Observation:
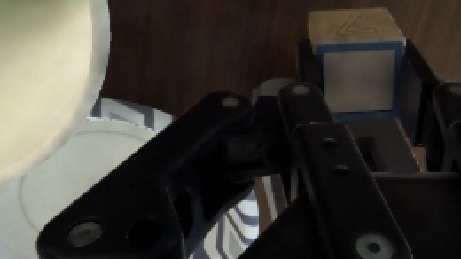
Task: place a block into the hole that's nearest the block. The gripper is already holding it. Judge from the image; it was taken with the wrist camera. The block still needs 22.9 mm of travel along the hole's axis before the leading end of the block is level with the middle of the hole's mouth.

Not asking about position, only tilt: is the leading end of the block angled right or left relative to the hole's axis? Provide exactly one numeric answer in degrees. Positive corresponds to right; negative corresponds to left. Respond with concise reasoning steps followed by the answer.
Leading end at [352, 98]
30 mm back along its center line: [353, 24]
If it were straight, that would be at [356, 36]
The difference has a component of 3.0 px left
At about 2.98 px/mm, that's 3.0 / 2.98 = 1.0 mm
Its rear end leans asin(1.0 / 30) = 2° that way, so its leading end points right
So: 2
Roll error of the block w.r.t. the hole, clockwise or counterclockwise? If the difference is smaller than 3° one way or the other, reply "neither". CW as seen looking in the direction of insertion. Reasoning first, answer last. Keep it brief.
Across its leading end, its midline runs from [311, 100] to [392, 96]
Matched to the hole, that would run from [313, 104] to [390, 93]
So it's rolled about 9° clockwise
So: Clockwise
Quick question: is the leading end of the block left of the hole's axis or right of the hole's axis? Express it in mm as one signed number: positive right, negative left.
0.8
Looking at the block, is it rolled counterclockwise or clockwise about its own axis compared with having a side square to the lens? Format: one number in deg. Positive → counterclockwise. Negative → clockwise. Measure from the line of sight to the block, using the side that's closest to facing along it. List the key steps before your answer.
Across its leading end, its midline runs from [311, 100] to [392, 96]
Square to the camera, that would run from [311, 97] to [393, 100]
So it's rolled about 10° counterclockwise
So: 10
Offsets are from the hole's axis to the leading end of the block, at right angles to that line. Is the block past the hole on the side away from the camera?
Yes
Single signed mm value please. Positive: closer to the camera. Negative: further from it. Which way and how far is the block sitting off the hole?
-18.8
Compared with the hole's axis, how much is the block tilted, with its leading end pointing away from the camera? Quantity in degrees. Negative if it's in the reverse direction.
-16
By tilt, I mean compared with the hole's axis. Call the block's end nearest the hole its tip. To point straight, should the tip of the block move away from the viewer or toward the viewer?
away
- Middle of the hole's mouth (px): [345, 177]
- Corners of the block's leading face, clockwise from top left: [308, 80], [383, 77], [403, 119], [315, 124]
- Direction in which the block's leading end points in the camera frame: [0.04, 0.92, 0.40]
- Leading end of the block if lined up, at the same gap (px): [347, 138]
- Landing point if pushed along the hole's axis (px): [350, 137]
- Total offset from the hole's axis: 18.8 mm
